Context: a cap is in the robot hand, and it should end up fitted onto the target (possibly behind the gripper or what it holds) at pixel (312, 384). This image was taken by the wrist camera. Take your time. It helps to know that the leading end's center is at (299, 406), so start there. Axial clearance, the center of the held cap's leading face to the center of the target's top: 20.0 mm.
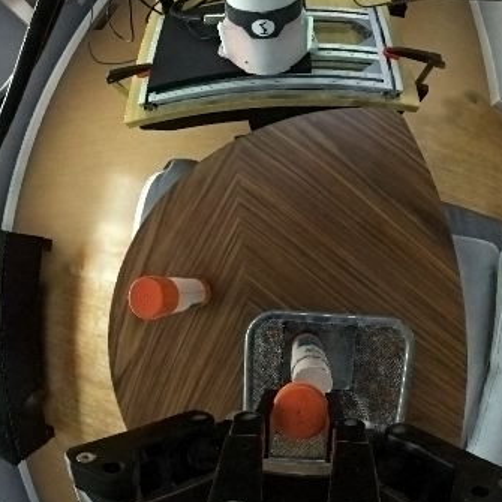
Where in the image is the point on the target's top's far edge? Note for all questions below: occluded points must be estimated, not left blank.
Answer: (314, 402)

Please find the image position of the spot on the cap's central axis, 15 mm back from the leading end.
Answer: (300, 410)

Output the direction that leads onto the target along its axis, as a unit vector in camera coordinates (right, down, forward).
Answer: [-0.01, -0.04, 1.00]

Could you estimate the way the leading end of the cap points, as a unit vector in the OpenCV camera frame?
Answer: [0.00, 0.25, 0.97]

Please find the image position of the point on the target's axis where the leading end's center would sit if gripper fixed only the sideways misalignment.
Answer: (314, 396)

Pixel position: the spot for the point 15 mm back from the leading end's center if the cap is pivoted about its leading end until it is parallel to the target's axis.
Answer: (300, 418)

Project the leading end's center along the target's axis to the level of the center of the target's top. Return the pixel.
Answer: (299, 392)

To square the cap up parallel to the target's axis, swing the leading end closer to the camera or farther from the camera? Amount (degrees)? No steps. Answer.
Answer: 17° closer

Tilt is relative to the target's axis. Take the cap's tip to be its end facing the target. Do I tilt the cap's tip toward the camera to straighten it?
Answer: Yes.

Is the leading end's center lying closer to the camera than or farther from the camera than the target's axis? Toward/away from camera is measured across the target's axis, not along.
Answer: Farther

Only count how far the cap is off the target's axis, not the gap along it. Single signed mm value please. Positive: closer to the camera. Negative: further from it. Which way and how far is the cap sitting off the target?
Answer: -4.6
